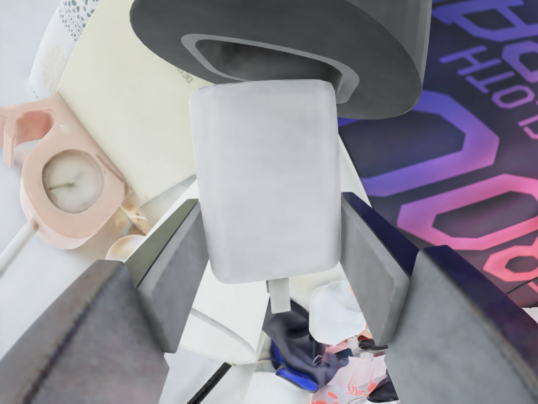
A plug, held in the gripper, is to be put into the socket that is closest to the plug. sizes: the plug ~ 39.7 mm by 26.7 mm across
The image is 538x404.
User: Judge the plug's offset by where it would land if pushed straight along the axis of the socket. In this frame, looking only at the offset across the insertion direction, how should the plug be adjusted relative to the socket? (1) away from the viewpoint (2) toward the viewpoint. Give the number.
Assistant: 1
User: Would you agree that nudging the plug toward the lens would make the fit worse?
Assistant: Yes
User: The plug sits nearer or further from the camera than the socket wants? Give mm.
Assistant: Nearer, 3.2 mm.
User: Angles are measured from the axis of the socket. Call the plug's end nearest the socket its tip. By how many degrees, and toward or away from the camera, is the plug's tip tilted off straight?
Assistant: 3 degrees, toward the camera.
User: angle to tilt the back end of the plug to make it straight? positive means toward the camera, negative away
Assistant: +3°
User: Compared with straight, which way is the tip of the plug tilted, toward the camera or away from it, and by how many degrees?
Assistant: Toward the camera, 3°
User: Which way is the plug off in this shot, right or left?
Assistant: It's off to the left.
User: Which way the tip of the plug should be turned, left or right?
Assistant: It should be turned to the right.
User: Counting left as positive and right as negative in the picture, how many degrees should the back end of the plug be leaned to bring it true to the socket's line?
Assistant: 22°
